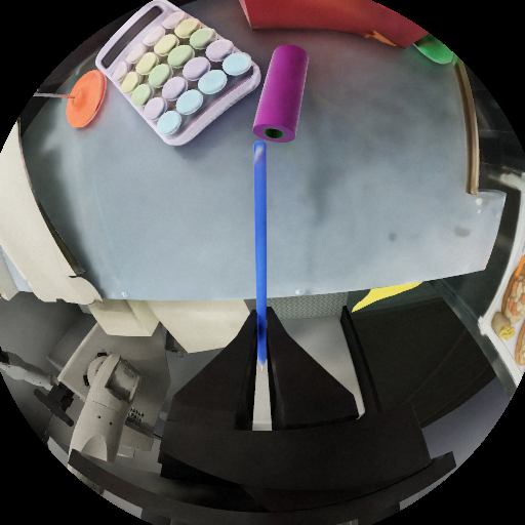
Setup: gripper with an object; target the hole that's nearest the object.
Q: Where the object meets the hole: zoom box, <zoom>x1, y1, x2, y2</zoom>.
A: <zoom>210, 100, 320, 210</zoom>
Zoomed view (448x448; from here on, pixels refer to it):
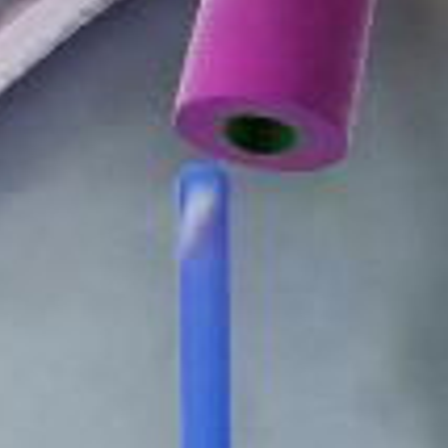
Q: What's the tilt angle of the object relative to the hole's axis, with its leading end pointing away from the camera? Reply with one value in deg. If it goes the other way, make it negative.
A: -8
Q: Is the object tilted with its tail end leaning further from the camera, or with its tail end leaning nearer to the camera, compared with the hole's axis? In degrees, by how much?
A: Further, 8°
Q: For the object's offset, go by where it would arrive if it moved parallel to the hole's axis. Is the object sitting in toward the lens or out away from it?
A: in
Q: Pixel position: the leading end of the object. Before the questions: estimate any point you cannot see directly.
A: (203, 165)
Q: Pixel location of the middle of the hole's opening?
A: (260, 136)
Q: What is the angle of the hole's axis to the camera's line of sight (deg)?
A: 64°
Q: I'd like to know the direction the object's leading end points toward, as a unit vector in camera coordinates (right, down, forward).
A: [-0.01, -0.94, -0.35]
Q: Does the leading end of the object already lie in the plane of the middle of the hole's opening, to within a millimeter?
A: No
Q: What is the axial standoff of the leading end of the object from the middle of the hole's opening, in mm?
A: 6.7 mm
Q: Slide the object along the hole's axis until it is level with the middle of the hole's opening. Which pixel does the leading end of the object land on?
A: (214, 115)
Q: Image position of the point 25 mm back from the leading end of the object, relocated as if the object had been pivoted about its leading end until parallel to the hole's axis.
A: (160, 372)
